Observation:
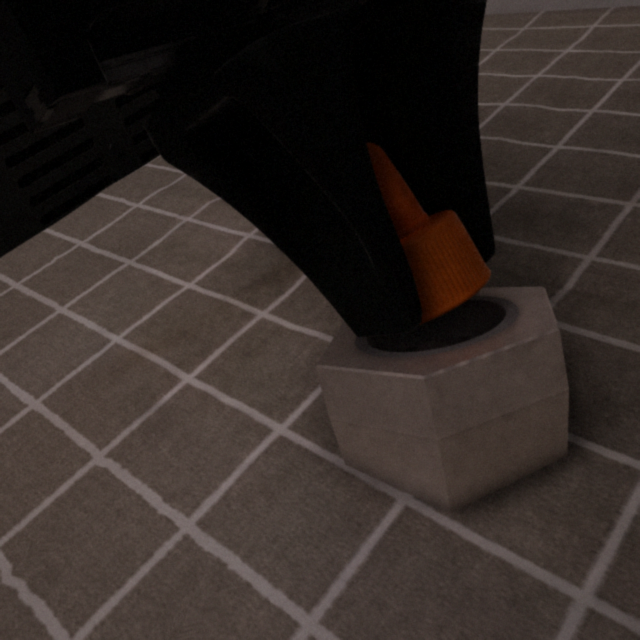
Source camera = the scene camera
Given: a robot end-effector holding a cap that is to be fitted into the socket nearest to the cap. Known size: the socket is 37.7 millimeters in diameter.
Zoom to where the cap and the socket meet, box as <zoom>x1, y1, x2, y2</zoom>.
<zoom>290, 150, 580, 440</zoom>
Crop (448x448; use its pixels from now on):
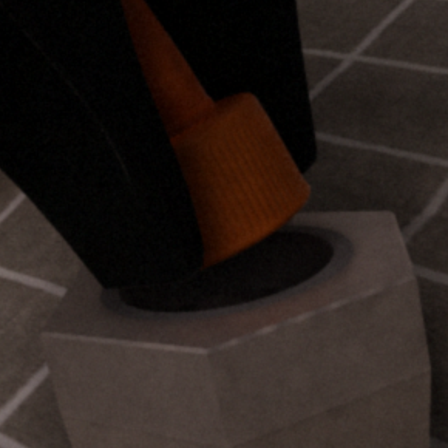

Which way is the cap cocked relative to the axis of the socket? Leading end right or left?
right

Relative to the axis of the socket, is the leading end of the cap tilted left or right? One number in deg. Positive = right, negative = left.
+15

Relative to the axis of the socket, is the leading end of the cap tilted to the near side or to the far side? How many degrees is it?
near side, 1 degree

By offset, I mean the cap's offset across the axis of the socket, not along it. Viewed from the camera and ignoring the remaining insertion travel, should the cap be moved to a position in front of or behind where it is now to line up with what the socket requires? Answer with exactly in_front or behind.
in_front

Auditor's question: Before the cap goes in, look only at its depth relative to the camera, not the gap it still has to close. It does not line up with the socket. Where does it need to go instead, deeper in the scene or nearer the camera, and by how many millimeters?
Nearer the camera, 3.1 mm
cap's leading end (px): [227, 231]
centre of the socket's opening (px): [222, 268]
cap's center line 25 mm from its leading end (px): [160, 106]
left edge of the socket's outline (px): [118, 290]
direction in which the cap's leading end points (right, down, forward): [0.50, 0.85, 0.19]
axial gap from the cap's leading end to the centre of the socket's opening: 5.6 mm
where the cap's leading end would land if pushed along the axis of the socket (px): [233, 260]
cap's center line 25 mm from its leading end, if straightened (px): [197, 92]
